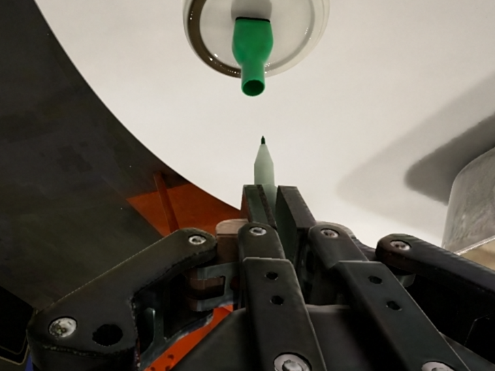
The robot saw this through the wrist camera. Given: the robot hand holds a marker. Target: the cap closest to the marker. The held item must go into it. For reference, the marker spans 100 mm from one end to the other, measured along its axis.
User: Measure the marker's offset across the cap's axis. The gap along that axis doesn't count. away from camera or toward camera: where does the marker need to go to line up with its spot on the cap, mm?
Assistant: toward camera, 5 mm
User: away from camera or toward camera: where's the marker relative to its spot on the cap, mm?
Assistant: away from camera, 5 mm
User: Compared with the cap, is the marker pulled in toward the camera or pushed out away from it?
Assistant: Pushed out
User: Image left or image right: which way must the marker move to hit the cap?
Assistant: Image left
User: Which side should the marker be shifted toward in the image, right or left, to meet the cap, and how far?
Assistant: Left, 4 mm
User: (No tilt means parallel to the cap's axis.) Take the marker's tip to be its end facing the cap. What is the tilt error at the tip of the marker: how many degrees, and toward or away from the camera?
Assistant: 14° toward the camera
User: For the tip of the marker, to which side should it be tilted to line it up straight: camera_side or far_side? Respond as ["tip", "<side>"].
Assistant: ["tip", "far_side"]
